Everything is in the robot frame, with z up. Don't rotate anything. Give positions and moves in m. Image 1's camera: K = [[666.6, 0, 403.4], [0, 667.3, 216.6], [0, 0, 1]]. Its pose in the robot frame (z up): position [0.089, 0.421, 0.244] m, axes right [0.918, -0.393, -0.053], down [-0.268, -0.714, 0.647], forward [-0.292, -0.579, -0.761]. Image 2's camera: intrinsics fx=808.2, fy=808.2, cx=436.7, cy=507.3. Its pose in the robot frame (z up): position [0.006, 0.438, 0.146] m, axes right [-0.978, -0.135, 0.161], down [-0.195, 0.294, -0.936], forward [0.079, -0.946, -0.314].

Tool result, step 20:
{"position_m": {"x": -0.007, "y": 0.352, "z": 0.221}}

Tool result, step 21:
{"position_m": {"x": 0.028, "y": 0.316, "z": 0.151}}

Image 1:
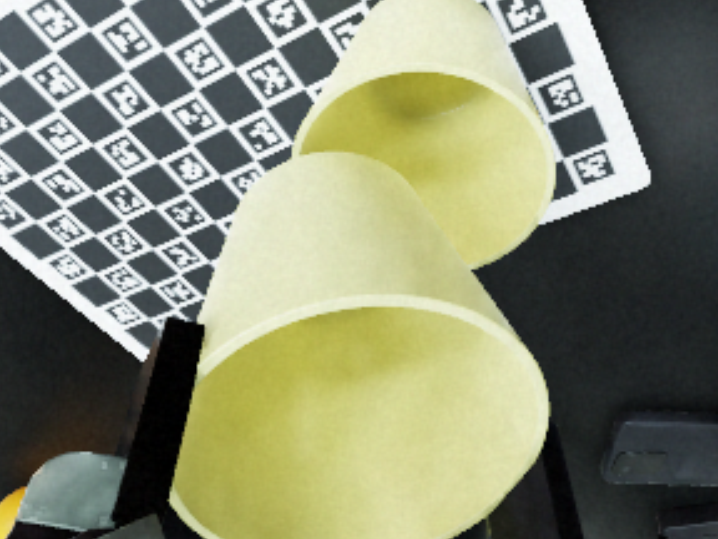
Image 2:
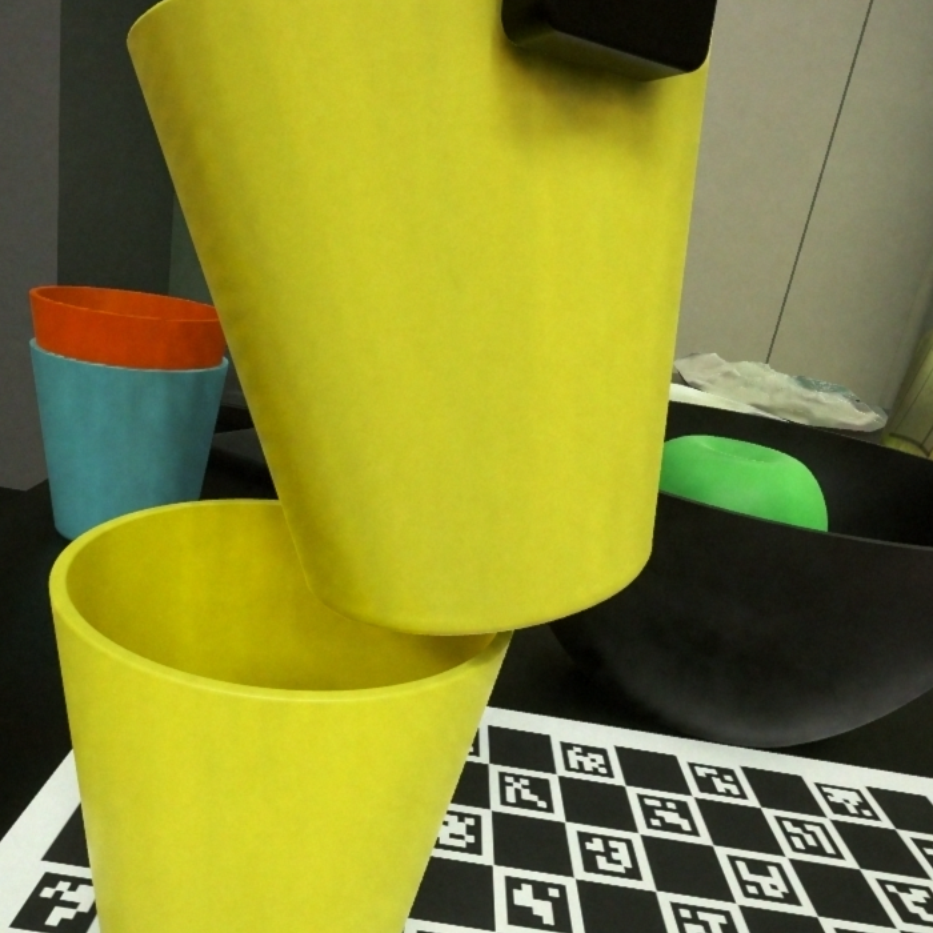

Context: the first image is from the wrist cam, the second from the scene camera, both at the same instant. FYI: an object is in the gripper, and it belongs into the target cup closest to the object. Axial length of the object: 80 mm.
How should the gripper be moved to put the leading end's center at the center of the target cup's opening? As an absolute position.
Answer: {"x": 0.058, "y": 0.318, "z": 0.142}
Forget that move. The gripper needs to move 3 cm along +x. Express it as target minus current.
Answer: {"x": 0.030, "y": 0.000, "z": 0.000}
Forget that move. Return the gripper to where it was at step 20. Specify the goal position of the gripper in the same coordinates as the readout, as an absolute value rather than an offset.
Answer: {"x": -0.007, "y": 0.352, "z": 0.221}
